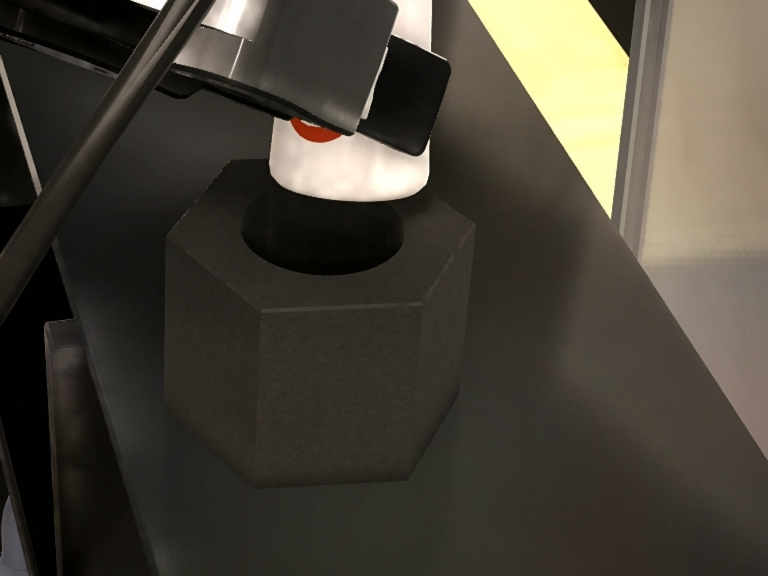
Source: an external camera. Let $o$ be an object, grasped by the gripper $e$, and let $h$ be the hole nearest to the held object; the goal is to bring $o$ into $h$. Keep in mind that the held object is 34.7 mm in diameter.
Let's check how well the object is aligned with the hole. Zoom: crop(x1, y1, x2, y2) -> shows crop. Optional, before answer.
crop(170, 0, 560, 390)
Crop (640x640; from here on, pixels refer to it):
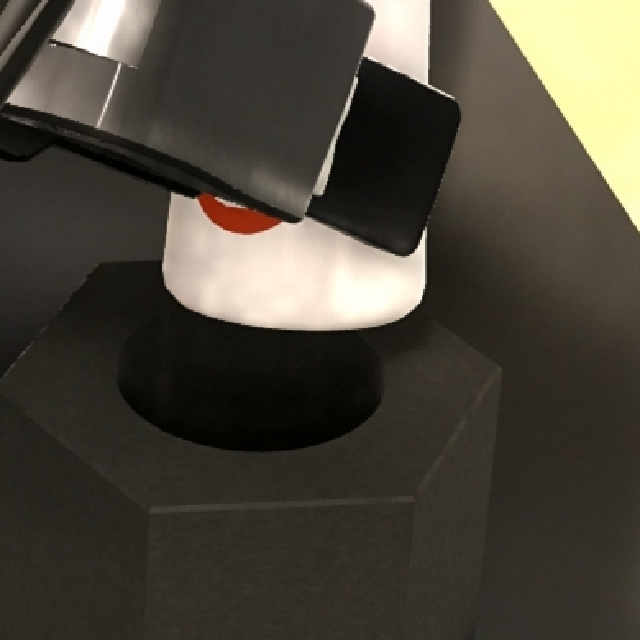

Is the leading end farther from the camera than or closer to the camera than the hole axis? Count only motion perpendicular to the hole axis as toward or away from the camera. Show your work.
Leading end at (292, 303), hole at (250, 374)
Gap along the axis ≈ 9.7 mm
Pushed straight in, it lands at (288, 364)
Its miss has a component of 11.9 px farther from the camera
Scale that way ≈ 4.15 px/mm
Offset = 11.9 / 4.15 = 2.9 mm
So: Farther

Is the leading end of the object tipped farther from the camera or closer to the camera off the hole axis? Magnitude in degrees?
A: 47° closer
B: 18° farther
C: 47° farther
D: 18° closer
D

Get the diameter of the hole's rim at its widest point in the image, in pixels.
272

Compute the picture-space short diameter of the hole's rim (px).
150

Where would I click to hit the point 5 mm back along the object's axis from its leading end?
(294, 267)

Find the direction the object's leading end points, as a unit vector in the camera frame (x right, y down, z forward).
[-0.06, 0.96, 0.29]

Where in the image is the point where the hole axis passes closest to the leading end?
(254, 313)
